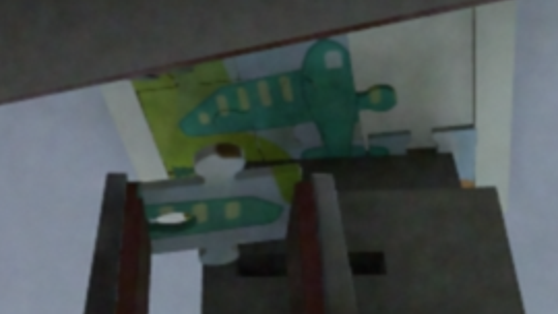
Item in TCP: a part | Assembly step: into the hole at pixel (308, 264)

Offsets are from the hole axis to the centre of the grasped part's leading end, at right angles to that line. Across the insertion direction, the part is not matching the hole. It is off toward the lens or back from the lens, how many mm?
Back from the lens, 3.9 mm.
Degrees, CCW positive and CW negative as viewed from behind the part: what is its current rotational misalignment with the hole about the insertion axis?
9°
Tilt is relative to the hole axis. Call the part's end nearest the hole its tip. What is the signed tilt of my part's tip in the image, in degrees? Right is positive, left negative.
-7°
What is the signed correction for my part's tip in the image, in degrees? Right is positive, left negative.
7°
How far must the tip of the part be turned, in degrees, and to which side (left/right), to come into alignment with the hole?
7 degrees, right
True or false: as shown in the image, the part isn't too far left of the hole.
False
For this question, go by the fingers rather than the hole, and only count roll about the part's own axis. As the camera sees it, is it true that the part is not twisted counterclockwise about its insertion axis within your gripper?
No
